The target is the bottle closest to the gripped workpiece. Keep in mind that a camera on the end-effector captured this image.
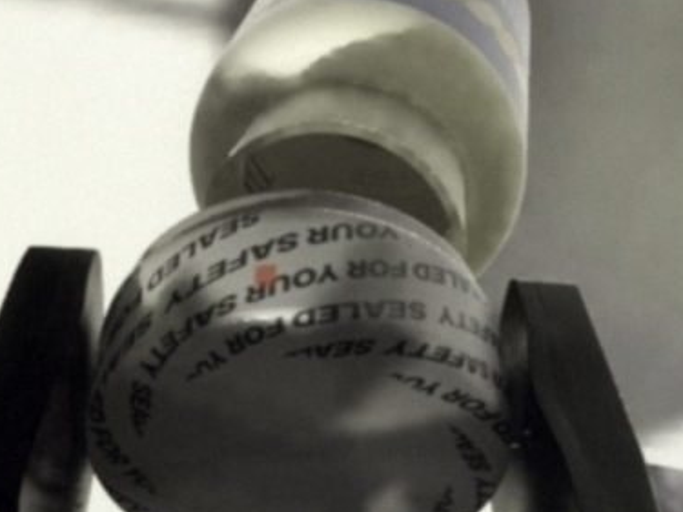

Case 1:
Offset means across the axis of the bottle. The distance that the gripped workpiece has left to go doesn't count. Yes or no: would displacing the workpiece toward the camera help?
No
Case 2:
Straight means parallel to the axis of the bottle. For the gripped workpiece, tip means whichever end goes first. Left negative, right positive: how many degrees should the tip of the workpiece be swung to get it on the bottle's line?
10.7°
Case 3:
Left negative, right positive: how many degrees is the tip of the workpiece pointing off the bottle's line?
-10.7°
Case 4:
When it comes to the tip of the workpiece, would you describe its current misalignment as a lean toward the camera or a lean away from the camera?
Toward
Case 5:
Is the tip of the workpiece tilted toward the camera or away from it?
toward
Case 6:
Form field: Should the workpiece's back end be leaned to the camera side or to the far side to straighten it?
The back end should be leaned 11.7° to the camera side.
